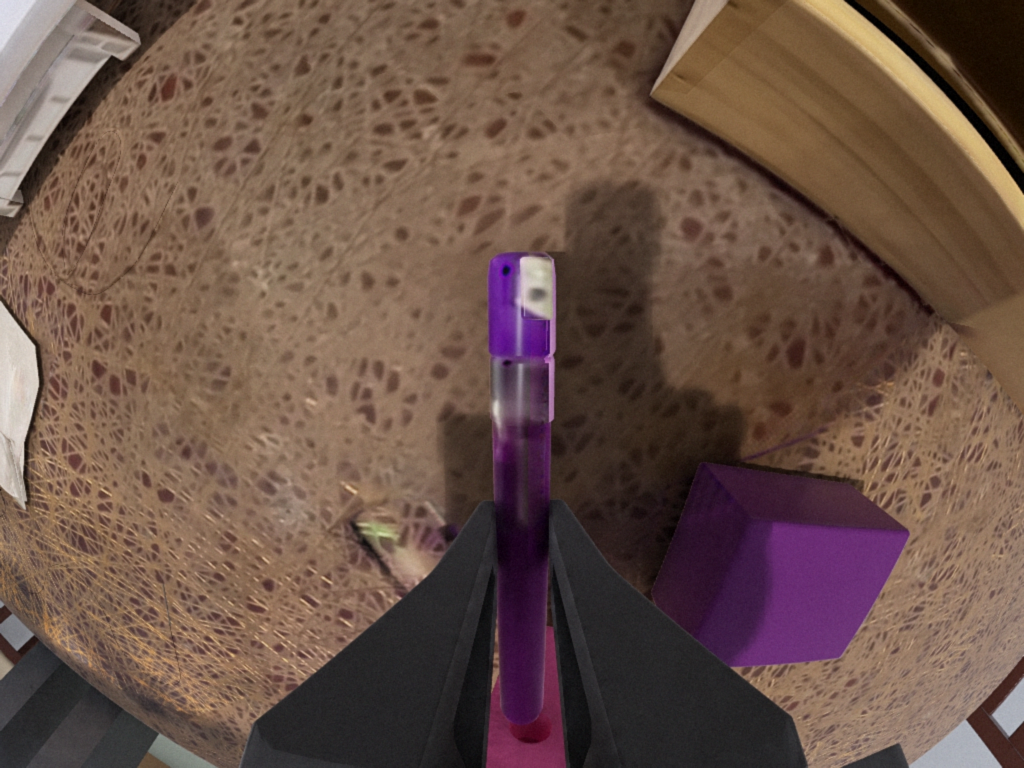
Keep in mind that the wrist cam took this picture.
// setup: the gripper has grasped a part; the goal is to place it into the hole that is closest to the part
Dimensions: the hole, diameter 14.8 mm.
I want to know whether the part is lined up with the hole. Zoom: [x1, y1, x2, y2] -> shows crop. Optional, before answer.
[410, 548, 630, 768]
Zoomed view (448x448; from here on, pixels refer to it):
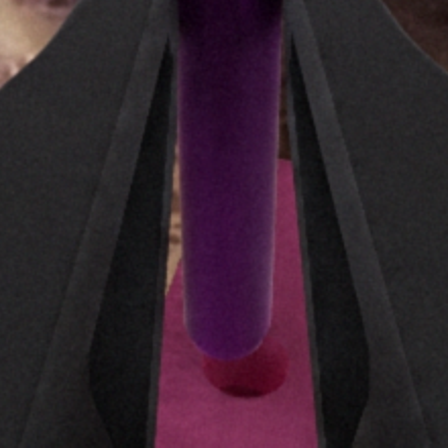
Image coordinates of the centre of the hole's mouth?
x=246, y=363
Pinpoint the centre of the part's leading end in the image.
x=227, y=334
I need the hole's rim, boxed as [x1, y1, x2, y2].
[201, 330, 290, 397]
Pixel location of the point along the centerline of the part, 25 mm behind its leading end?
x=227, y=228
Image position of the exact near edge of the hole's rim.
x=240, y=397
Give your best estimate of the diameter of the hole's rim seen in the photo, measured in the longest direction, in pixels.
89
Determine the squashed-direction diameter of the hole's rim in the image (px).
67
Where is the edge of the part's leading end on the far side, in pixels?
x=231, y=307
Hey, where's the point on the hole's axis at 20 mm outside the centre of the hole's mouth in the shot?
x=257, y=293
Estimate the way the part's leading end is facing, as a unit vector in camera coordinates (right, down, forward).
[0.01, 0.98, 0.20]
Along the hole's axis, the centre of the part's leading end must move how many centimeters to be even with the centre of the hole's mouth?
1.22 cm
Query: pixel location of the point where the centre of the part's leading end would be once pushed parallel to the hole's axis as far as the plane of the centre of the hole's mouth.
x=221, y=374
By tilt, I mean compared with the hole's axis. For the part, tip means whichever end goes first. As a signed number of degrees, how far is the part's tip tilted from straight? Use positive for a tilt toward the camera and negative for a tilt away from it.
+2°
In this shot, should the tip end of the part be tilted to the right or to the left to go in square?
It should be tilted to the left.
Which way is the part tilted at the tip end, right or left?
Right
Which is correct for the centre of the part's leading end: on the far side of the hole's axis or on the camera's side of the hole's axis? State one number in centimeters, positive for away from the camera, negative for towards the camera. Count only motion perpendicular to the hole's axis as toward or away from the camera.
-0.31
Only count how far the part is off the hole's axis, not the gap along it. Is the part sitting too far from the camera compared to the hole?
No
